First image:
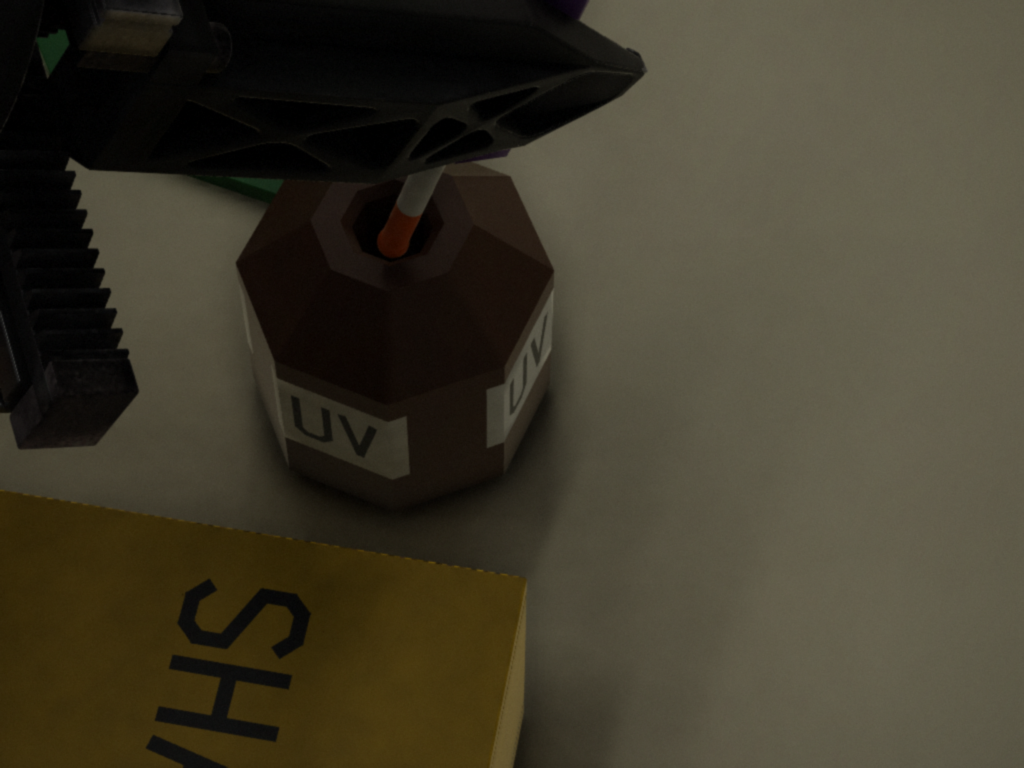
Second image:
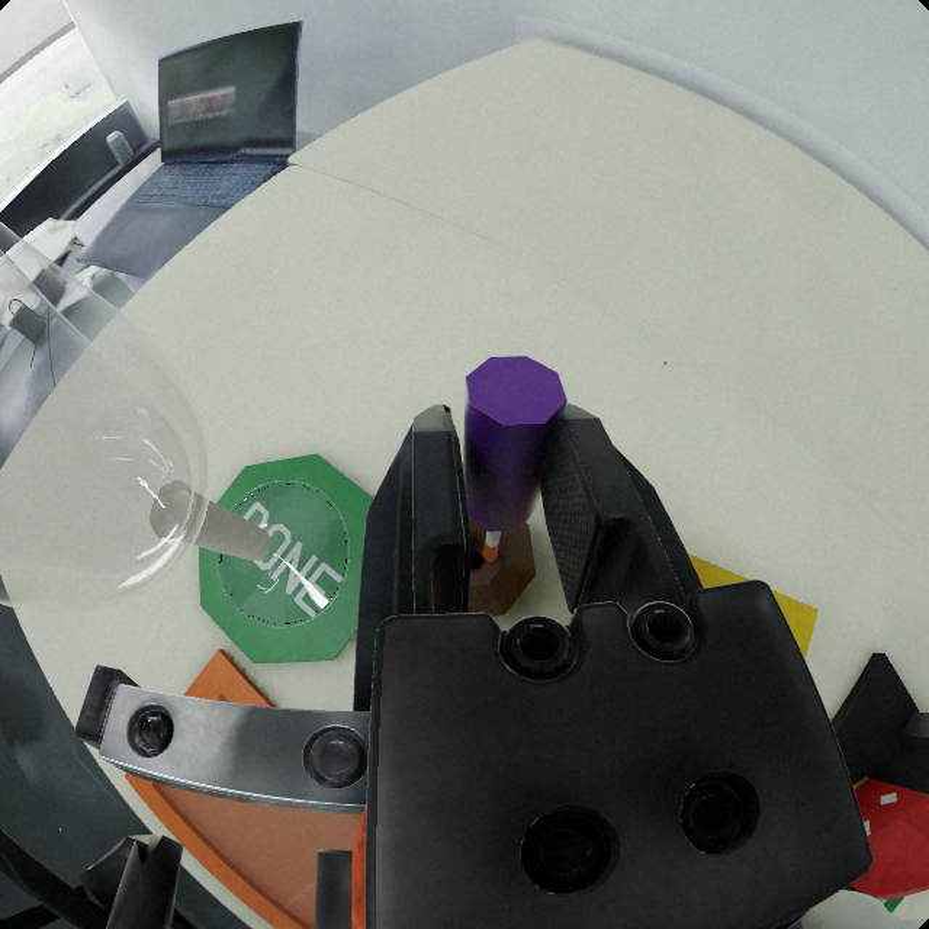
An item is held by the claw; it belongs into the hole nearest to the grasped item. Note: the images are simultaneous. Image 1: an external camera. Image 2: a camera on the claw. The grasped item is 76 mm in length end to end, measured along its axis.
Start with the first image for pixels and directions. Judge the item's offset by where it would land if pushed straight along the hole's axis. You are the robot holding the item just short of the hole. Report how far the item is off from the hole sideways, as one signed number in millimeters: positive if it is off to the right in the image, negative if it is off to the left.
-1 mm
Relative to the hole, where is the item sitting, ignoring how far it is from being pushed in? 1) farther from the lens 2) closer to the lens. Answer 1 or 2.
2
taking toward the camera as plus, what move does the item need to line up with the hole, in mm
-6 mm
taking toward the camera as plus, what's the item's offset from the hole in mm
+6 mm
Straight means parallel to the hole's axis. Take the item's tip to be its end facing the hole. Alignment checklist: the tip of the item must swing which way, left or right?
right
